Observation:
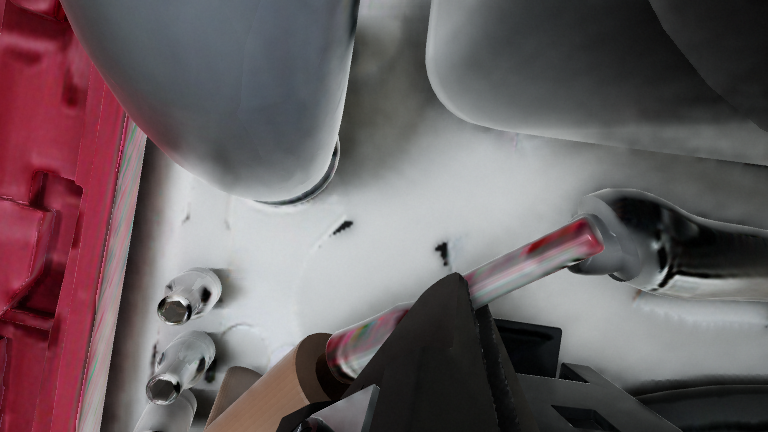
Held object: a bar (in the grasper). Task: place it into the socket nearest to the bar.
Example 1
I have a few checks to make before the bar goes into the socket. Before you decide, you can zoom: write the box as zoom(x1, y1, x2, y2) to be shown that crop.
zoom(270, 190, 510, 430)
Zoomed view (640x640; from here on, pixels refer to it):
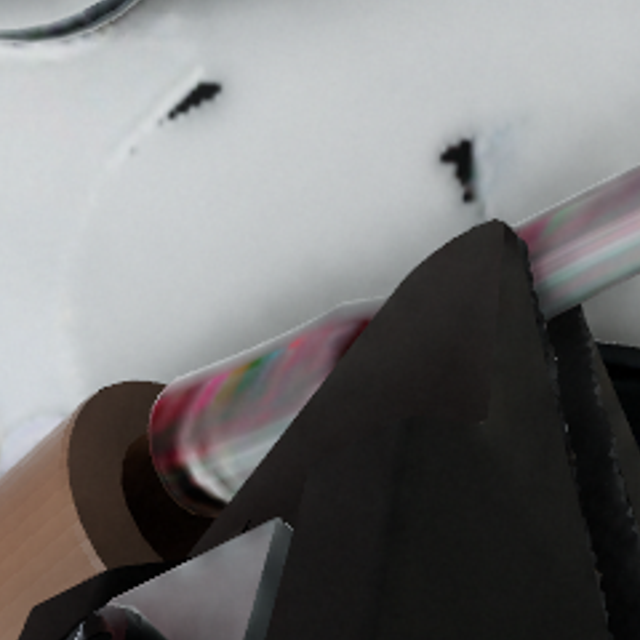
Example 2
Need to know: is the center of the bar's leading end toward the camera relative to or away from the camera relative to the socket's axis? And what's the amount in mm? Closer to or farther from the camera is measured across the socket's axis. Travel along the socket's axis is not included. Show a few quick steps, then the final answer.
Leading end at (188, 453), socket at (185, 503)
Gap along the axis ≈ 2.3 mm
Pushed straight in, it lands at (167, 470)
Its miss has a component of 5.6 px away from the camera
Scale that way ≈ 9.62 px/mm
Offset = 5.6 / 9.62 = 0.6 mm
Answer: away, 0.6 mm
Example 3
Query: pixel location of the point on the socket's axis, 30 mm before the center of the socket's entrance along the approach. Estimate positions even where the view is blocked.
(493, 248)
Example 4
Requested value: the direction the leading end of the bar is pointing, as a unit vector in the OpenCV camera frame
[-0.76, 0.46, 0.45]
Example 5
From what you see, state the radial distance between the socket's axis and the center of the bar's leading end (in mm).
2.5 mm
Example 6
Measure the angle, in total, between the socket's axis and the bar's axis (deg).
12 degrees
